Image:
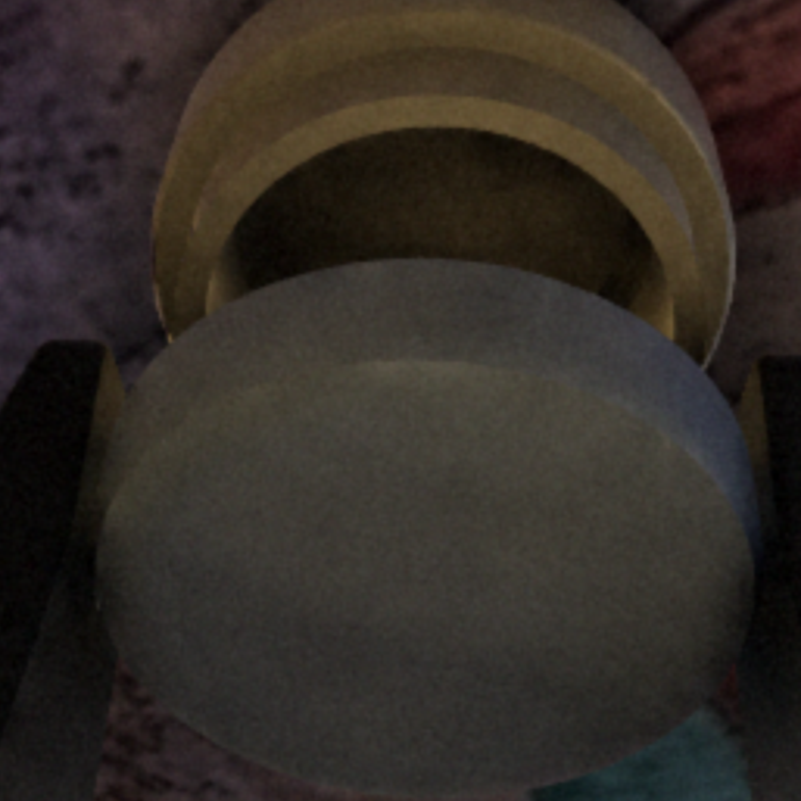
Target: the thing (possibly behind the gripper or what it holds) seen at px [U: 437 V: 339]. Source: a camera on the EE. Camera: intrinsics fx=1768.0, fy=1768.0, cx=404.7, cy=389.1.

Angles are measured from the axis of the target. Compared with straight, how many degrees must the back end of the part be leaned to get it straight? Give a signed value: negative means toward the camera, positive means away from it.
-8°

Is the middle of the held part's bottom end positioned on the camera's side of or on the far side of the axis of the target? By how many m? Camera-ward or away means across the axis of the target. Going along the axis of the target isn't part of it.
0.0066 m to the far side

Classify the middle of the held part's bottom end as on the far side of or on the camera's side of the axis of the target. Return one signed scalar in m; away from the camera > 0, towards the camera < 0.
0.0066
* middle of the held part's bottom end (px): (427, 505)
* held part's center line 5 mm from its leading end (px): (424, 566)
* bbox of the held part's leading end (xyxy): [108, 250, 751, 705]
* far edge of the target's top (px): (429, 547)
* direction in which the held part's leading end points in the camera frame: [0.04, -0.67, 0.74]
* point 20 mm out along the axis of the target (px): (429, 539)
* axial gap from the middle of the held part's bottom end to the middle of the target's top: 0.0086 m
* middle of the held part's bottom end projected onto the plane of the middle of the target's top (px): (430, 424)
